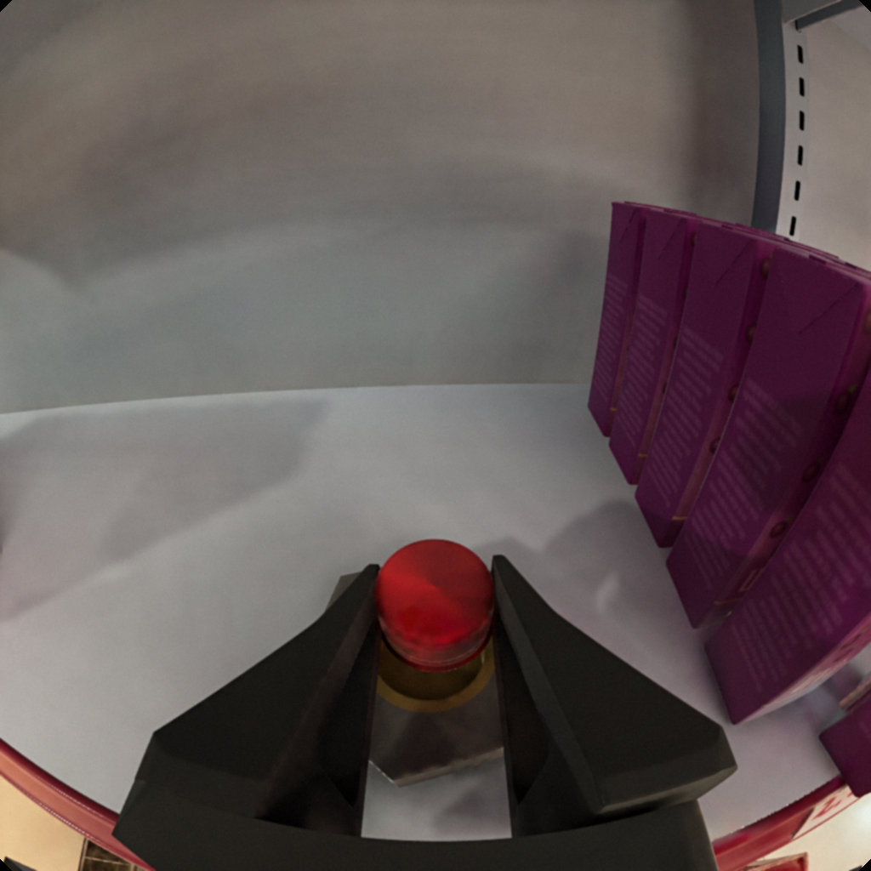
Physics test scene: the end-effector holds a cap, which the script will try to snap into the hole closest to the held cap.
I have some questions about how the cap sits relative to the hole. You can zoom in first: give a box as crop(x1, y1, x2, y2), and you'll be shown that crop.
crop(280, 490, 550, 760)
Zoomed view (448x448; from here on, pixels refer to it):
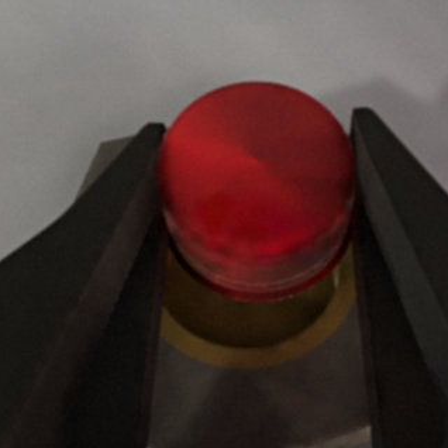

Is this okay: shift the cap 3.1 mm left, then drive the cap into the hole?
No. Swing the cap's top 9° farther from the camera, pivoting on its leading end. Then make that move, and push it straight in.

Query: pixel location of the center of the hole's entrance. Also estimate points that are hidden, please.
(246, 263)

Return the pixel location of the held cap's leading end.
(258, 213)

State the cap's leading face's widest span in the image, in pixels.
191 px

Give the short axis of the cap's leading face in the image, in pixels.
171 px

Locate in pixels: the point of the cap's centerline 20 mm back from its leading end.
(256, 163)

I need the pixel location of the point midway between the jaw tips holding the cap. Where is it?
(257, 143)

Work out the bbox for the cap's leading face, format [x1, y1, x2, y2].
[163, 131, 354, 302]

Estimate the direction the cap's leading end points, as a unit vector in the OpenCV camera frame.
[0.02, 0.73, 0.69]

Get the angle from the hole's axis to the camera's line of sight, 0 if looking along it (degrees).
26°

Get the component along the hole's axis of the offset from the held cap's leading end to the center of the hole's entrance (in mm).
20.0 mm

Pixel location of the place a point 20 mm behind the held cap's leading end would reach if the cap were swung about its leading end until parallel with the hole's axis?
(255, 146)

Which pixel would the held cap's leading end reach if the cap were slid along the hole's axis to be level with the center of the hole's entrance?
(261, 263)
